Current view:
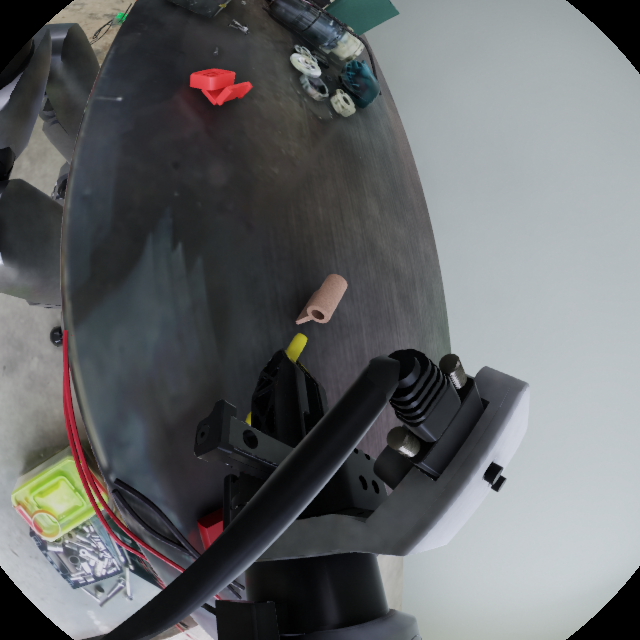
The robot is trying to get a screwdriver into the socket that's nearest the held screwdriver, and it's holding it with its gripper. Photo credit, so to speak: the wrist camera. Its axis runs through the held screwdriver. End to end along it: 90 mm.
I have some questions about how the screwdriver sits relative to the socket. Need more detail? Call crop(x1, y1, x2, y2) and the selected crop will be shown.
crop(250, 290, 350, 390)
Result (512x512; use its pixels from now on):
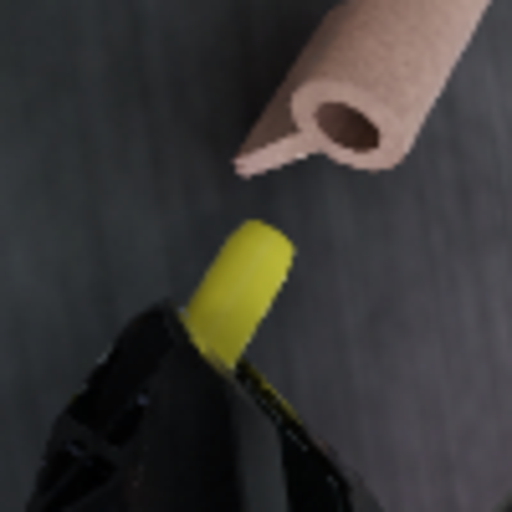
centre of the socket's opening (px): (347, 127)
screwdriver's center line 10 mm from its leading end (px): (228, 305)
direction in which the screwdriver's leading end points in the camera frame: [0.47, -0.80, 0.38]
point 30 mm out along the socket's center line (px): (240, 307)
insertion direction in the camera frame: [0.42, -0.73, 0.55]
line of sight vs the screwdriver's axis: 72 deg
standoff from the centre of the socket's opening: 21.1 mm
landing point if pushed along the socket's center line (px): (343, 112)

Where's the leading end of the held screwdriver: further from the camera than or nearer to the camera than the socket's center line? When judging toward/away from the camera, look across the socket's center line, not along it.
nearer

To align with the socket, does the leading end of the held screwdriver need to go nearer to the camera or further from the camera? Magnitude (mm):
2.6 mm further

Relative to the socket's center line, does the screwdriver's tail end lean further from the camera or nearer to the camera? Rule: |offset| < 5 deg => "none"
further
